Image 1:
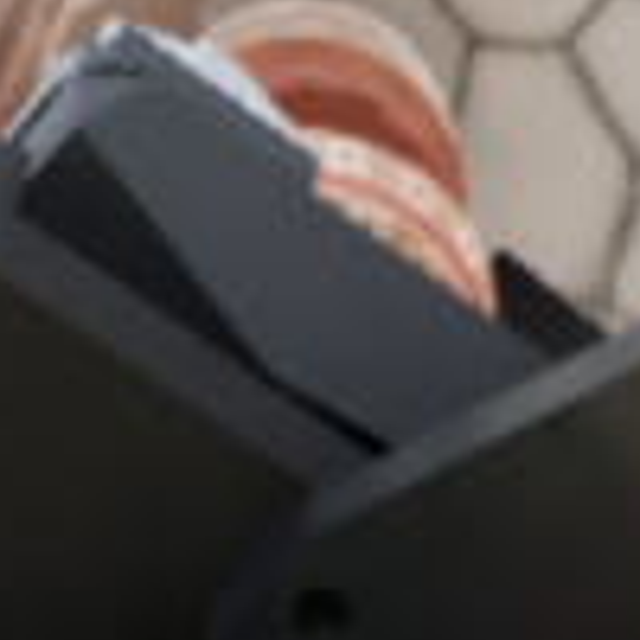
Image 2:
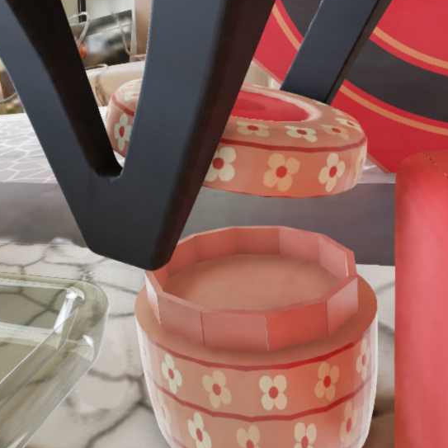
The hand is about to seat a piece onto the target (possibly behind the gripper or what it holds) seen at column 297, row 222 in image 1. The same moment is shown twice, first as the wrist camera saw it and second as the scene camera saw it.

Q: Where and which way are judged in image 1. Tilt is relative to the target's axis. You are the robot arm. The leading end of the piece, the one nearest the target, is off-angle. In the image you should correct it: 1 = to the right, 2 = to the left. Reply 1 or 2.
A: 2
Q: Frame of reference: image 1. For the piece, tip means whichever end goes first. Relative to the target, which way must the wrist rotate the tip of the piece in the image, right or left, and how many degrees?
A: Left, 6 degrees
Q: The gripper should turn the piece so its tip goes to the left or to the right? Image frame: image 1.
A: So the tip goes to the left.
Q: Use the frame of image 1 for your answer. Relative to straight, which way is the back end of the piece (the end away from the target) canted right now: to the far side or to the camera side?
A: Far side
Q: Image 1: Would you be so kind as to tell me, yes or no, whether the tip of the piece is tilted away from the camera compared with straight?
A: No
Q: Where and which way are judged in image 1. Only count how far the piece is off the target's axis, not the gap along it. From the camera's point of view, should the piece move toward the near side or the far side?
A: Toward the far side.
